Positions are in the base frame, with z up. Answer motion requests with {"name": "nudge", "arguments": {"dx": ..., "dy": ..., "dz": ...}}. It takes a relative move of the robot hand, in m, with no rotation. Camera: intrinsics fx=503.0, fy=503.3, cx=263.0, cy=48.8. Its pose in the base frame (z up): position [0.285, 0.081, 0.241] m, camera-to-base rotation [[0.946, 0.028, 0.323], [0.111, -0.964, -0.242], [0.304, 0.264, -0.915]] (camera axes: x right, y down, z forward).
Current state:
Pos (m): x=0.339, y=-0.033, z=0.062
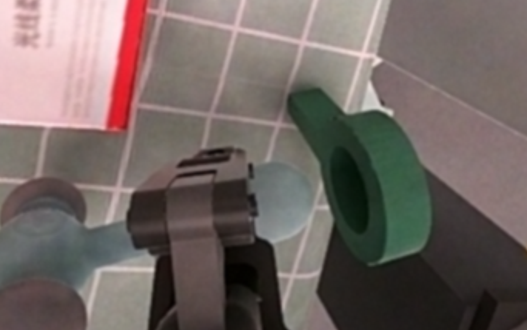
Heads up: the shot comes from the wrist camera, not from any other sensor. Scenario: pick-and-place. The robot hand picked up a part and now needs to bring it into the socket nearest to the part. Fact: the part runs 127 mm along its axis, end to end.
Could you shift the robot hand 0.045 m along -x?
{"name": "nudge", "arguments": {"dx": -0.045, "dy": 0.000, "dz": 0.000}}
